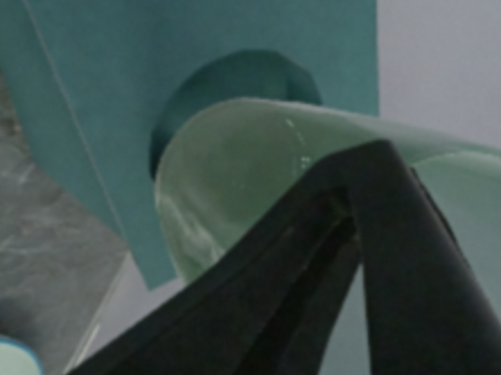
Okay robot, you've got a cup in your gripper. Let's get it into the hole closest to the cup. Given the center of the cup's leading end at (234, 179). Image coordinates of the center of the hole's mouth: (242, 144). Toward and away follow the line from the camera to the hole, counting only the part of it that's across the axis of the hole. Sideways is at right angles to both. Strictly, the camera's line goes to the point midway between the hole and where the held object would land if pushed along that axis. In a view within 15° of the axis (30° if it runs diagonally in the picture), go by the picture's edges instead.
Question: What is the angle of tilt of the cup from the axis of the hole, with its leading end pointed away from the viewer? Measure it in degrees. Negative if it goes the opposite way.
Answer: 7
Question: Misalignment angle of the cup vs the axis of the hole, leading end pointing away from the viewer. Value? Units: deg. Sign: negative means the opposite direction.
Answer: 7
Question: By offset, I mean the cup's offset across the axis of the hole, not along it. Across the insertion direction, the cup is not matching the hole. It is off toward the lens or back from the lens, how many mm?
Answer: Back from the lens, 3.6 mm.
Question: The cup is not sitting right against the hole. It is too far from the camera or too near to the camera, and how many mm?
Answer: Too far from the camera, by 3.6 mm.
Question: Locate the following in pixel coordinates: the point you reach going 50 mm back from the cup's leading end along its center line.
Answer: (309, 242)
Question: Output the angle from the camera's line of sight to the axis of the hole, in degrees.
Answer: 38 deg
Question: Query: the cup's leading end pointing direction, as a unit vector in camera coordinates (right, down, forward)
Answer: [-0.42, -0.33, 0.84]
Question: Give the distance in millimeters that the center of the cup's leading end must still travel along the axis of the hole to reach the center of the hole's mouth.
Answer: 7.0 mm
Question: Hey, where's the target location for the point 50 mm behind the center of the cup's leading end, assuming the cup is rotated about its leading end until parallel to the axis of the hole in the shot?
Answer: (309, 264)
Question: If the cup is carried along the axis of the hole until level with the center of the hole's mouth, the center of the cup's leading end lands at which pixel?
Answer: (226, 169)
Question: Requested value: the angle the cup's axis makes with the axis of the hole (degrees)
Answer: 9 deg
